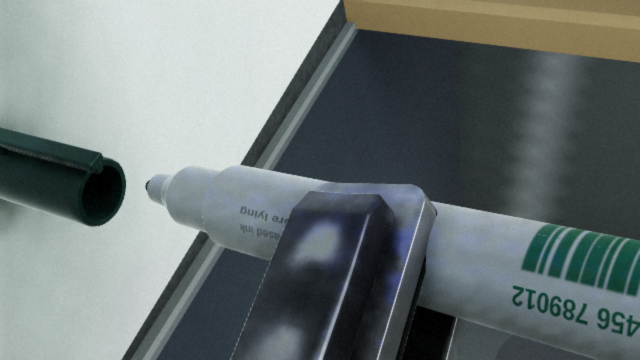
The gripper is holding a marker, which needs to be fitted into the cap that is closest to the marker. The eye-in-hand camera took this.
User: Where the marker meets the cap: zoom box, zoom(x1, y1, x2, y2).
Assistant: zoom(0, 40, 280, 320)
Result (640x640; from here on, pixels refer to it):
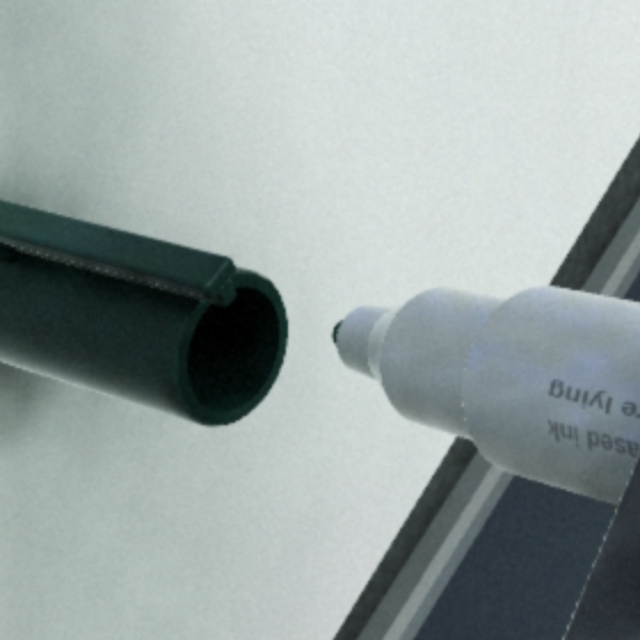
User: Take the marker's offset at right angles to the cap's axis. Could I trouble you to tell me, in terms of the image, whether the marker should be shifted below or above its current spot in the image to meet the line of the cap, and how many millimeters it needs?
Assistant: Below, 4.6 mm
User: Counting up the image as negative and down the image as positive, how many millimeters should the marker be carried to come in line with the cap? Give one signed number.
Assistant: +4.6 mm
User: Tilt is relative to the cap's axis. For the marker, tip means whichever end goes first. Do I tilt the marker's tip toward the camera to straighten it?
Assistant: Yes.
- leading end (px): (340, 332)
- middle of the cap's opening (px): (234, 349)
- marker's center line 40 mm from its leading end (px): (613, 399)
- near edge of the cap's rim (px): (189, 338)
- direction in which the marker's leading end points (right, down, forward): [-0.76, -0.14, 0.63]
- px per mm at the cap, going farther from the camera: 6.3
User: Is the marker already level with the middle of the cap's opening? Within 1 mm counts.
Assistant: no
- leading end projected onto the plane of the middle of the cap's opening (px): (243, 307)
